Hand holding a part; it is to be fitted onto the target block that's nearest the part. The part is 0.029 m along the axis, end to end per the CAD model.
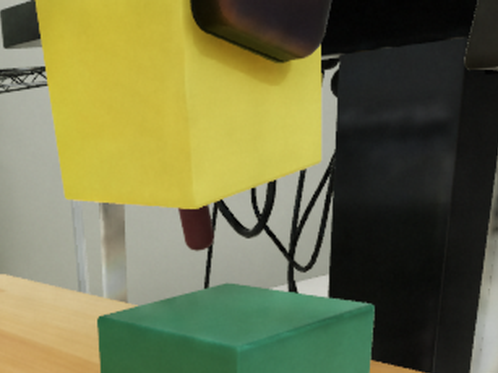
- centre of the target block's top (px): [231, 309]
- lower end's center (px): [189, 182]
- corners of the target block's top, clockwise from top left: [93, 316], [227, 281], [378, 303], [237, 348]
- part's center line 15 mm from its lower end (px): [181, 78]
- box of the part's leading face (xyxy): [63, 161, 323, 210]
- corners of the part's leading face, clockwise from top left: [63, 200], [185, 161], [323, 163], [195, 210]
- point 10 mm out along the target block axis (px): [232, 241]
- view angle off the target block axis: 77°
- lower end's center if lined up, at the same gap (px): [232, 188]
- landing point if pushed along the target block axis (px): [191, 291]
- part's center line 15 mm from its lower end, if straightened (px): [188, 77]

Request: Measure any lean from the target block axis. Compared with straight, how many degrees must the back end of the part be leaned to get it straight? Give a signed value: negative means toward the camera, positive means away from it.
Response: +6°

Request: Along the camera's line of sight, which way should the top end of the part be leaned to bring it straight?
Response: Away from the camera

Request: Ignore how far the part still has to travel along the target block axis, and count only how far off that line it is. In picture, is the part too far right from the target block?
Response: No

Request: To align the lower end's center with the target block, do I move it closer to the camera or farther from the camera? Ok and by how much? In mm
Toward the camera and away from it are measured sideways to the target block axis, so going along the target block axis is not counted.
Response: 14 mm closer

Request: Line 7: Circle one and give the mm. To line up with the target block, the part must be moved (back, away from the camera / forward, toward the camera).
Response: Forward, toward the camera, 14 mm

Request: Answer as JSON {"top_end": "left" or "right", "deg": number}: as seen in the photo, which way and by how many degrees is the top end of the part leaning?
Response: {"top_end": "left", "deg": 3}

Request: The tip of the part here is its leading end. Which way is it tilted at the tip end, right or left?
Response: right
